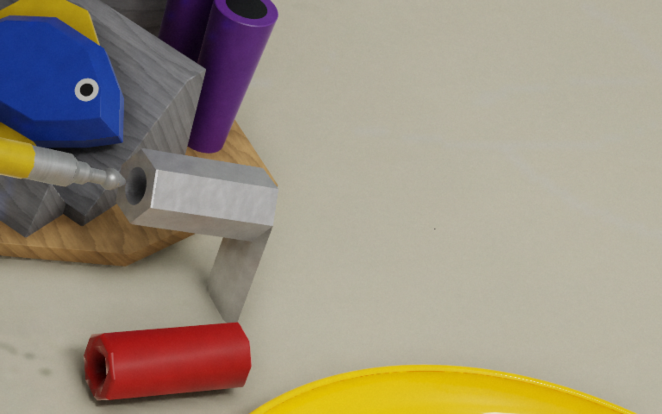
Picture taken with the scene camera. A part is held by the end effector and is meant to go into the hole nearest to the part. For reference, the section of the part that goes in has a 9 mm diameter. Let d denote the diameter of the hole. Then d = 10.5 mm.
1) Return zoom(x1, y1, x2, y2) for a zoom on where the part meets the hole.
zoom(60, 110, 240, 290)
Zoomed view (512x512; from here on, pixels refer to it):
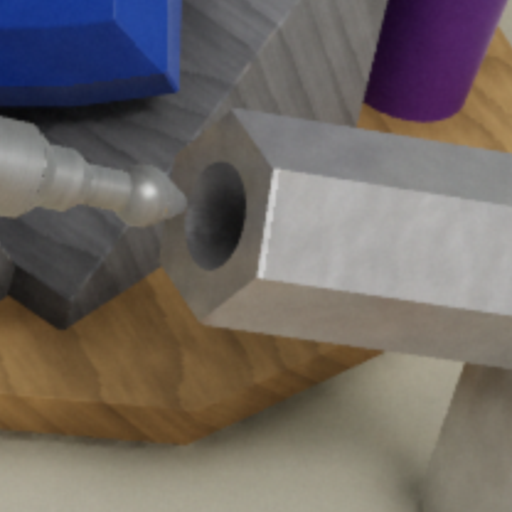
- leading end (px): [182, 204]

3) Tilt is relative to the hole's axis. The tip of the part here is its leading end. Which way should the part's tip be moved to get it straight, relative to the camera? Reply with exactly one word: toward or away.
away
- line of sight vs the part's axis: 60.3°

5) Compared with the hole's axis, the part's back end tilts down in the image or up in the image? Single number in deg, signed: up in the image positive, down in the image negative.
2.6

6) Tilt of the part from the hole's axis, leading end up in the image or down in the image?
down
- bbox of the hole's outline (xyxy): [185, 161, 245, 270]
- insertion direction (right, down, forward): [0.79, 0.12, 0.60]

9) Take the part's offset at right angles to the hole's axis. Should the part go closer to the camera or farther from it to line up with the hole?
Farther

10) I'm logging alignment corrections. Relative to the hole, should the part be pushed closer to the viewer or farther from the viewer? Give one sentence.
It should be pushed farther from the viewer.
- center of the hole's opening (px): [215, 215]
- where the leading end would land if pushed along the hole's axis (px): [237, 212]
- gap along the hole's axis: 6.2 mm
